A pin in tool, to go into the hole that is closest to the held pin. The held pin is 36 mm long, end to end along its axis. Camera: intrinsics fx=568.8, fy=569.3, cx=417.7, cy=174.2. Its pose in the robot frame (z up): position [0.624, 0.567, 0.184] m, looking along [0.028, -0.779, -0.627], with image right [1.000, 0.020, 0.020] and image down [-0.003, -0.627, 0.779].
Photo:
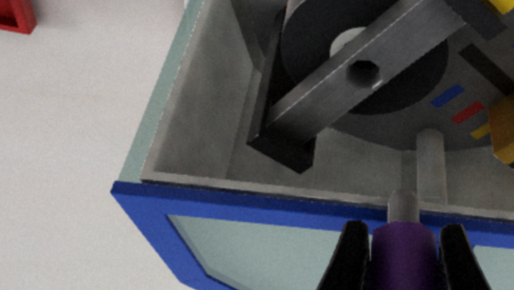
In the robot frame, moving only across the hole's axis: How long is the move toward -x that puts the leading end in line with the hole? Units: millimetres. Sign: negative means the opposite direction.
11.6
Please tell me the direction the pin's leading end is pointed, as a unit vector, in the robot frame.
[0.01, 0.02, -1.00]
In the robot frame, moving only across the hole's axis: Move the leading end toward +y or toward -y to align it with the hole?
+y
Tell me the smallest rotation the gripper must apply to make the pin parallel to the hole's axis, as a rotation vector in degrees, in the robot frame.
[-1, 0, 0]
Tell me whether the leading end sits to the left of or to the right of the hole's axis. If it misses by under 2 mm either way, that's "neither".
right
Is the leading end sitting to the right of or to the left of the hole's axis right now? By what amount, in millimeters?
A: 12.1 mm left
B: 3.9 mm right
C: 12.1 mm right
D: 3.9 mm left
C
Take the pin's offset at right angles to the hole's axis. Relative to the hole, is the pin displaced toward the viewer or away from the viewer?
Away from the viewer
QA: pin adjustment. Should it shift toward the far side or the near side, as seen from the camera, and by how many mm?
Near side, 9.9 mm
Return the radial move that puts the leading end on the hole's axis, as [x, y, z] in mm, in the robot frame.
[-11.6, 10.4, 0.0]
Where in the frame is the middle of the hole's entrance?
(364,74)
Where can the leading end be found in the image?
(403,193)
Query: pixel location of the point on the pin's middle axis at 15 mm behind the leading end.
(403,241)
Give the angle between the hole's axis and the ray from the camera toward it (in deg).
41
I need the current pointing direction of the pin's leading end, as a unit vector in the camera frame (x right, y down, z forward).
[-0.01, -0.79, 0.61]
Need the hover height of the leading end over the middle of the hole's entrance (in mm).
36.7
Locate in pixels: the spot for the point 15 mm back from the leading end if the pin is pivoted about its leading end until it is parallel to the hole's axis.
(403,240)
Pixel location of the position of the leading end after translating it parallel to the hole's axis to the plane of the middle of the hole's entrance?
(402,100)
